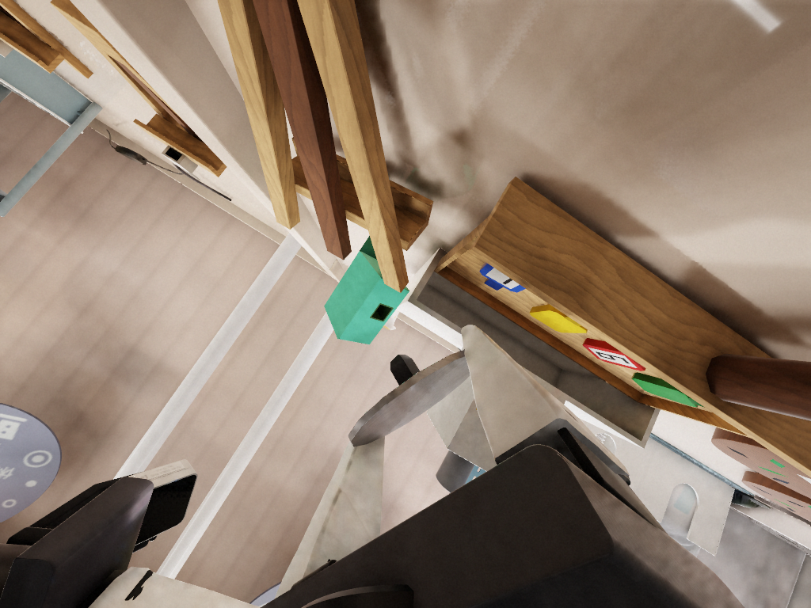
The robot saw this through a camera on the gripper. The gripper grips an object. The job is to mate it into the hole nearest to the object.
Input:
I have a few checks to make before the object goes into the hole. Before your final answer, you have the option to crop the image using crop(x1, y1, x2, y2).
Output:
crop(320, 270, 460, 410)
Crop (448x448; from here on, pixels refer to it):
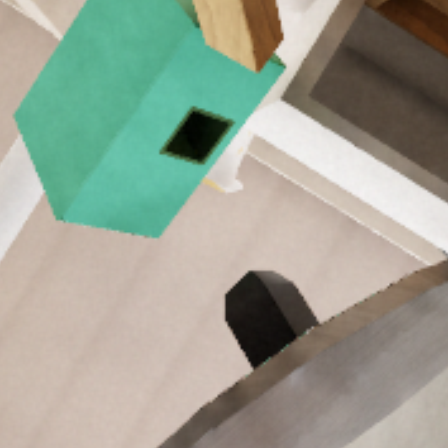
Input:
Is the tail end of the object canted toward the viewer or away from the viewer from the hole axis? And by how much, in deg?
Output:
11.8° away
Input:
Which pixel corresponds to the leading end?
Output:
[248, 281]
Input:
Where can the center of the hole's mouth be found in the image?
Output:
[197, 137]
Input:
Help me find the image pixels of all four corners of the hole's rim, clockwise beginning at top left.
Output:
[193, 110], [230, 123], [202, 161], [164, 150]
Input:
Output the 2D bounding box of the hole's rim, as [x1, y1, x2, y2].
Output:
[164, 110, 230, 161]
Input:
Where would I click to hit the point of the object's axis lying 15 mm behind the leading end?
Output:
[293, 356]
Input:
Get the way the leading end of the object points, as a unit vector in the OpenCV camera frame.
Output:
[-0.51, -0.70, 0.50]
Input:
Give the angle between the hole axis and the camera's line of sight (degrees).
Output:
47.0
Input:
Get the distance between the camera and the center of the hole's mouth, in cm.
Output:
15.6 cm
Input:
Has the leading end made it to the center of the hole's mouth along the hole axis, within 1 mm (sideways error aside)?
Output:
No
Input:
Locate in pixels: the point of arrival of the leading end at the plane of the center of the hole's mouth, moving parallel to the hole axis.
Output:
[170, 154]
